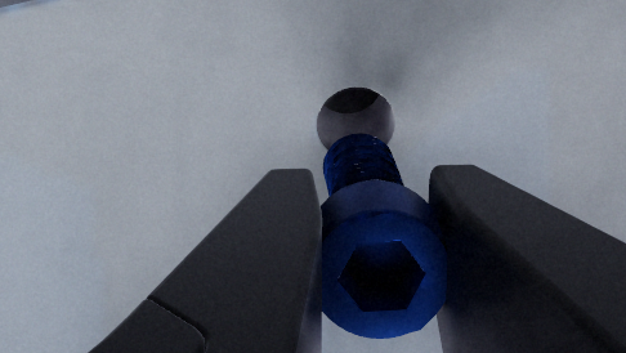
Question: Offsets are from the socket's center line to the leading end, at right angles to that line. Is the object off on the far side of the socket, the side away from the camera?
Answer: Yes
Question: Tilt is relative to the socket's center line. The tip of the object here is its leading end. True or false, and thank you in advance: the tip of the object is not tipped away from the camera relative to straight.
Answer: False
